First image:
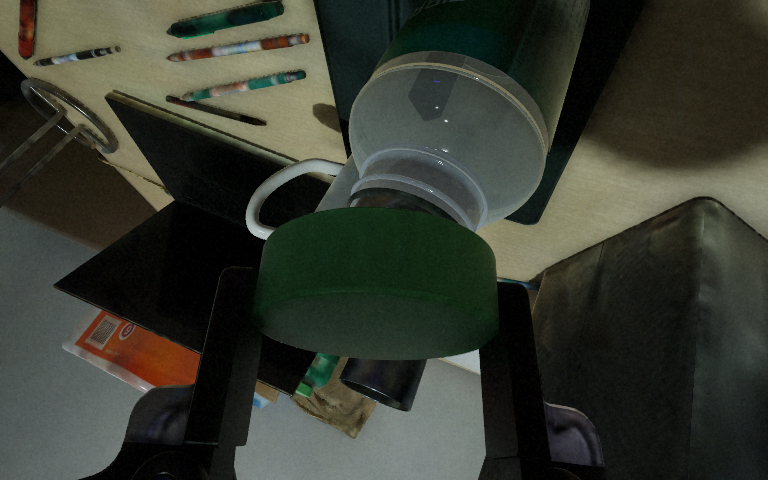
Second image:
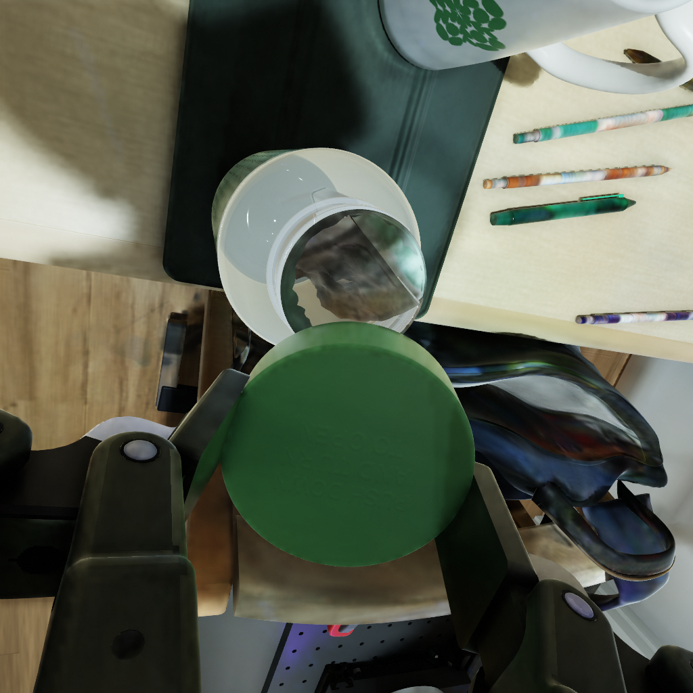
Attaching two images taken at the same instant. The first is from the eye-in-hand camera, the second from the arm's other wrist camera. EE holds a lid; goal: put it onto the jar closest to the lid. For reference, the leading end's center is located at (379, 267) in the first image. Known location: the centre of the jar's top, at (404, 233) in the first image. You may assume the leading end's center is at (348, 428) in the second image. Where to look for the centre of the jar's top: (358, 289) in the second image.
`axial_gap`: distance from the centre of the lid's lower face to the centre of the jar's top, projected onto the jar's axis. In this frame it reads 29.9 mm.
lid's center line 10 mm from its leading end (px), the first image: (377, 302)
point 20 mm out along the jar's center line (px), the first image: (384, 279)
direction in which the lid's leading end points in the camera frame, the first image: [0.05, -0.88, 0.47]
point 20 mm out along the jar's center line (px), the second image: (382, 309)
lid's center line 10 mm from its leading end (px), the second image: (347, 448)
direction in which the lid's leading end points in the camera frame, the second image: [0.02, -0.30, 0.95]
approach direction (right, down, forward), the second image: [-0.30, -0.39, 0.87]
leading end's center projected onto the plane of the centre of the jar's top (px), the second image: (321, 378)
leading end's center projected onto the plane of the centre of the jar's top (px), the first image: (417, 183)
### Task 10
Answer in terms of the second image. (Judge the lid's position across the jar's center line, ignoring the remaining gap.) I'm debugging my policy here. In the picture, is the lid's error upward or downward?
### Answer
Downward
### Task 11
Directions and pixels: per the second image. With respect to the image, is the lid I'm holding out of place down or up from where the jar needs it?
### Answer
down
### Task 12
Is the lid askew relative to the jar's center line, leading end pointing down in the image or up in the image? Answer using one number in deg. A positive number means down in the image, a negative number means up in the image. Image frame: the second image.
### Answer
7
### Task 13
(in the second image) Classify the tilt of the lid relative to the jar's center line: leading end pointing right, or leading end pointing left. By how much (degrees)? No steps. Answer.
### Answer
18° right
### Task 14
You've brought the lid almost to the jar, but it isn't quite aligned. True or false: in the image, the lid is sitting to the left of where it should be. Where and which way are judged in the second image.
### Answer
True
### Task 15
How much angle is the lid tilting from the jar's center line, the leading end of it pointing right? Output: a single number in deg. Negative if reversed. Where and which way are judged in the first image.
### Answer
-19
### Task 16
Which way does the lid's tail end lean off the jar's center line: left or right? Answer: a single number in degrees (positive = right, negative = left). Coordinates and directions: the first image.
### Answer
19
